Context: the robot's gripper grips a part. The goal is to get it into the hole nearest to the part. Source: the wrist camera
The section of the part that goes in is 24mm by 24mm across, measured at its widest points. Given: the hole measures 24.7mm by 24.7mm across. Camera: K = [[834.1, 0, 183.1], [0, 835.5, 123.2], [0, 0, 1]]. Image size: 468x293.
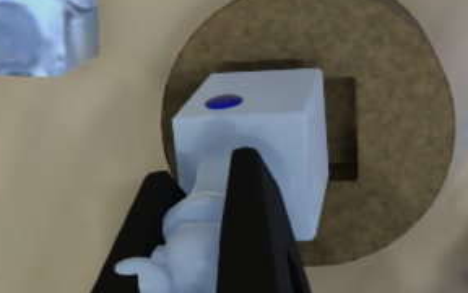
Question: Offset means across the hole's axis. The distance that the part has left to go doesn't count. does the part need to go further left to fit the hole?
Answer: no

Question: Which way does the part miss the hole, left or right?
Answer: left

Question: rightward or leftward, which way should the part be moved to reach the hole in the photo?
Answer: rightward

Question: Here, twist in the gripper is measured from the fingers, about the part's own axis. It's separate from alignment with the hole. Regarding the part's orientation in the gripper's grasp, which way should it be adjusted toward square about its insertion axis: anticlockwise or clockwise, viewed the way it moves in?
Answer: Anticlockwise

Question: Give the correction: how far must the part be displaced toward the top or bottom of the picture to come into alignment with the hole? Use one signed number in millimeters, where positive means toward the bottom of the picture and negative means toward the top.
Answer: +4.8 mm

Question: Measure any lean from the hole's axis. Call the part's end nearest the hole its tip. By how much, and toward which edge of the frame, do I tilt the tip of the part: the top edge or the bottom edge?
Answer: 4° toward the bottom edge

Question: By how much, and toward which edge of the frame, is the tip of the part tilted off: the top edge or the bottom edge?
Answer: 4° toward the top edge
